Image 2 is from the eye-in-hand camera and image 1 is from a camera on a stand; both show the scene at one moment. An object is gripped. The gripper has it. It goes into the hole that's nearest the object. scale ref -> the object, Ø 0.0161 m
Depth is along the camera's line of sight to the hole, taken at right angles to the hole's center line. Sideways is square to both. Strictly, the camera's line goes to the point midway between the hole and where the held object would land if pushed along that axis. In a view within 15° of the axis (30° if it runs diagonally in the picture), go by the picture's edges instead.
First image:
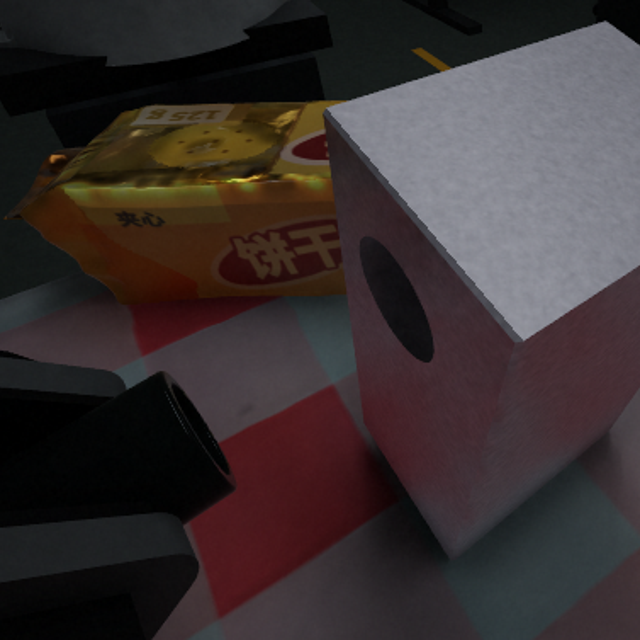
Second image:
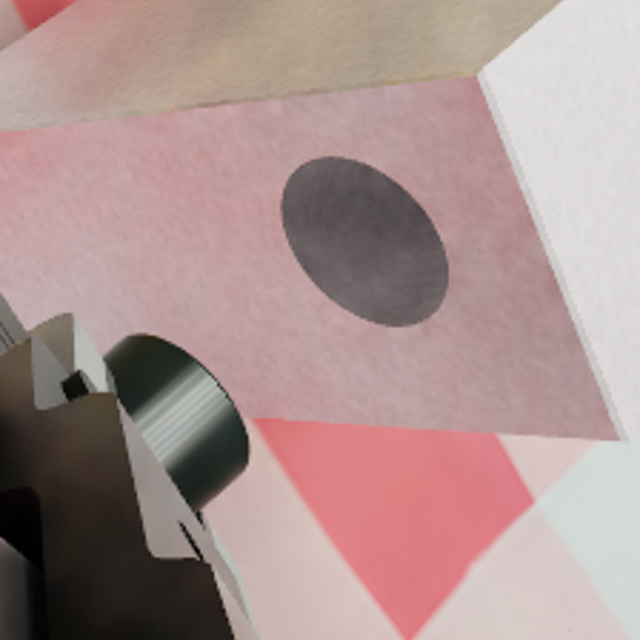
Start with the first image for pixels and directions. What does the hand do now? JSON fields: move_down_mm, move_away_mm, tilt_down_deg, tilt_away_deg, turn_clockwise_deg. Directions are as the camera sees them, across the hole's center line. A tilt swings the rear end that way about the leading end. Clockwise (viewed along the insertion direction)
{"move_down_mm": -2.7, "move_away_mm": -1.4, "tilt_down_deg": -4, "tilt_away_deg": -2, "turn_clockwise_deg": 0}
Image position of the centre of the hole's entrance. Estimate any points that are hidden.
(394, 300)
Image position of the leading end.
(201, 428)
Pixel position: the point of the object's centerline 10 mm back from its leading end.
(106, 488)
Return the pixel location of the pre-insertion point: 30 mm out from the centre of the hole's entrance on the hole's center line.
(153, 427)
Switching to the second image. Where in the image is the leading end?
(182, 405)
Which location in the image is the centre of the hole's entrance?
(362, 243)
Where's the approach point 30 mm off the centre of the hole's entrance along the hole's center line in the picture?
(168, 413)
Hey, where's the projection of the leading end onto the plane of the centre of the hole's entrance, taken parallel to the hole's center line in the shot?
(348, 258)
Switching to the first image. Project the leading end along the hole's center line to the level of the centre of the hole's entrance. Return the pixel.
(401, 319)
